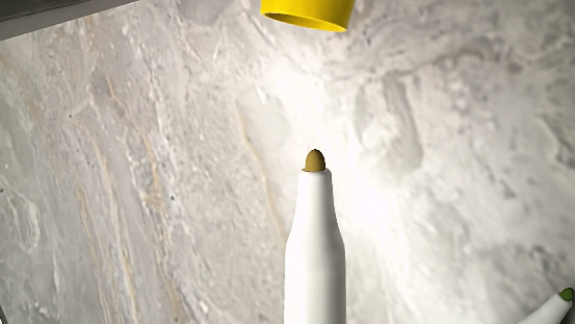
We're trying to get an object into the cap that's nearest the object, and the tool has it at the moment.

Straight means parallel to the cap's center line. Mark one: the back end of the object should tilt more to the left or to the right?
left
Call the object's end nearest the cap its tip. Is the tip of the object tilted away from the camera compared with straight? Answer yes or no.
no
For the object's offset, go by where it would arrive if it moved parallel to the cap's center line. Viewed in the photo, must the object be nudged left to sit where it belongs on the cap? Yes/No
Yes
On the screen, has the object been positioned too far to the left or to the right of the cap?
It has been positioned too far to the right.
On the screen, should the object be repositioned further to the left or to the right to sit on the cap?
It should be repositioned further to the left.
